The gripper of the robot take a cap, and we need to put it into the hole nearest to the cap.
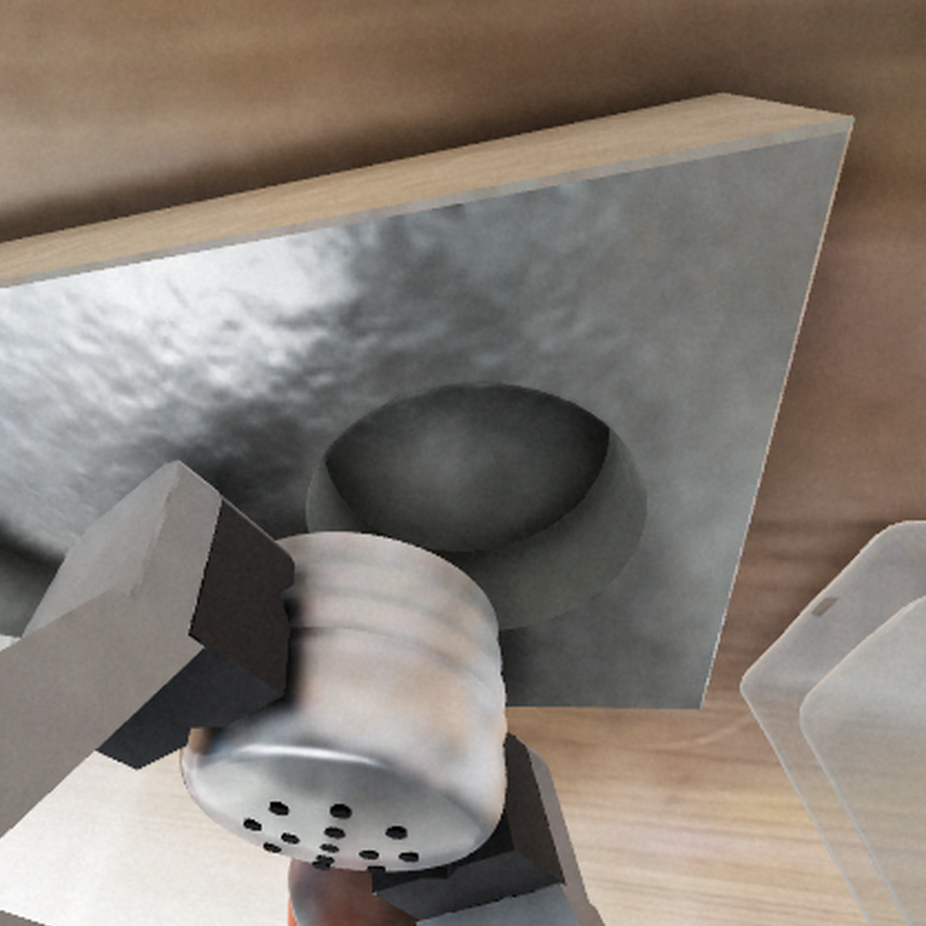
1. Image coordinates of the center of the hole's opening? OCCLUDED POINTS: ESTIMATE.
[466, 526]
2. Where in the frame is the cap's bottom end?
[352, 628]
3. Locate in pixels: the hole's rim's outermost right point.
[642, 534]
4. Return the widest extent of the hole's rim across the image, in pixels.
341
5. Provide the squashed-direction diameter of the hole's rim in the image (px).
248
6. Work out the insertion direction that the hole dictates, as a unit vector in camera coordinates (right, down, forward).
[0.15, -0.57, 0.81]
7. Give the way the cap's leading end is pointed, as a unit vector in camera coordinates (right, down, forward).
[0.14, -0.63, 0.77]
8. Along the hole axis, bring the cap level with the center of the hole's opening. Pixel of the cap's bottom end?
[354, 613]
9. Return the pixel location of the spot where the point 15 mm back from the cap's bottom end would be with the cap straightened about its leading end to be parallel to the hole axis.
[338, 755]
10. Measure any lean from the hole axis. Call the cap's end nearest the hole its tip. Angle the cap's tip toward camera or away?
away
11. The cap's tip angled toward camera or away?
toward
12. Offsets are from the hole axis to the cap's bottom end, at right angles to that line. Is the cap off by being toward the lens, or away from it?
Away from the lens, 15 mm.
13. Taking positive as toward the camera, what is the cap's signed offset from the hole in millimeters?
-15 mm
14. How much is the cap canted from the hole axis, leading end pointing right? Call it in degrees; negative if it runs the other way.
0.2
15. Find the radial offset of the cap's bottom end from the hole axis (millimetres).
19
